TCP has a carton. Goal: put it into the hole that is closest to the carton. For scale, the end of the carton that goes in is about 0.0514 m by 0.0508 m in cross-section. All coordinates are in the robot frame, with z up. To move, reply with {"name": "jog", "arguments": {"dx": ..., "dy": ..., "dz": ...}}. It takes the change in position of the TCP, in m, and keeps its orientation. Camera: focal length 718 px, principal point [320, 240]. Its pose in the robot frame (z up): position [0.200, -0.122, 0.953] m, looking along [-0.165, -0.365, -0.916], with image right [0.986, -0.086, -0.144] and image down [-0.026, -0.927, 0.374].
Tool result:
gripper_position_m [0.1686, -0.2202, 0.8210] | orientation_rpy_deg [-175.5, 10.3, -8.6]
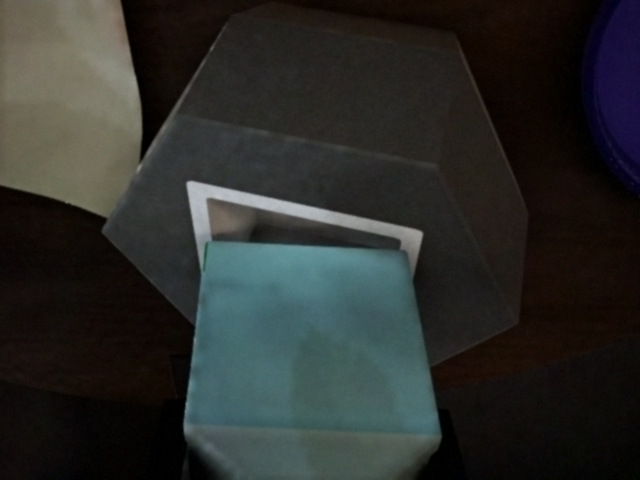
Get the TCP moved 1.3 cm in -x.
{"name": "jog", "arguments": {"dx": -0.0130, "dy": 0.0000, "dz": 0.0000}}
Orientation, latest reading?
[-175.5, 10.3, -8.6]
